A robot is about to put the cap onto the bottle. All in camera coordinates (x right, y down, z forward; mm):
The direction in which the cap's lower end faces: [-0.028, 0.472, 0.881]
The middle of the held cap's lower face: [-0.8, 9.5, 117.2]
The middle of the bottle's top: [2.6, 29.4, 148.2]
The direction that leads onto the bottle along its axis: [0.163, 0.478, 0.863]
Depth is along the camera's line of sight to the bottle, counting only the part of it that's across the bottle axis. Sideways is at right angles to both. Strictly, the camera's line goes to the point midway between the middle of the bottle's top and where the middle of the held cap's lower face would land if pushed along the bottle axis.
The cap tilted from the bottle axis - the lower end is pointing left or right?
Left
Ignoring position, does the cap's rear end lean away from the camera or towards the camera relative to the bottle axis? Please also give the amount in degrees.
Towards, 5°
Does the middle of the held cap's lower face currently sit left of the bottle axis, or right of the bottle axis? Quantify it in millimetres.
Right, 3 mm
